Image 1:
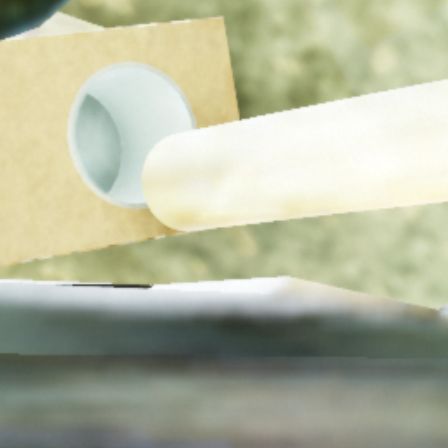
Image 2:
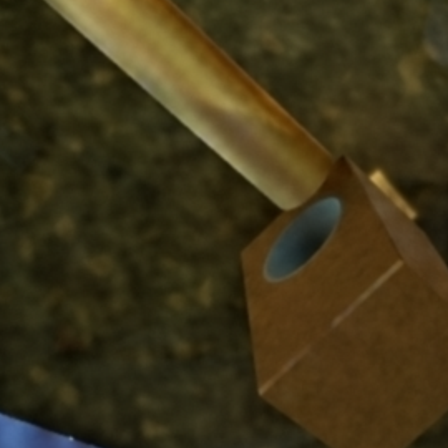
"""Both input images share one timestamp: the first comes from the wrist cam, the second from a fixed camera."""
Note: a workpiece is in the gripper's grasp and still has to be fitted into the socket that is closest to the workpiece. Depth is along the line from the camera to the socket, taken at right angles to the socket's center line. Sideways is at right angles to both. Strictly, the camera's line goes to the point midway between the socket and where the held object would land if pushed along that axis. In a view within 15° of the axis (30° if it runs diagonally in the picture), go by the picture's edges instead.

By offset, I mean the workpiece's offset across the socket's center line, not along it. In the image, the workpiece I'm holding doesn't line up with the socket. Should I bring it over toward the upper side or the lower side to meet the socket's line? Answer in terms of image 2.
lower
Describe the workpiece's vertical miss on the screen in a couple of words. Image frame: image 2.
Too far up
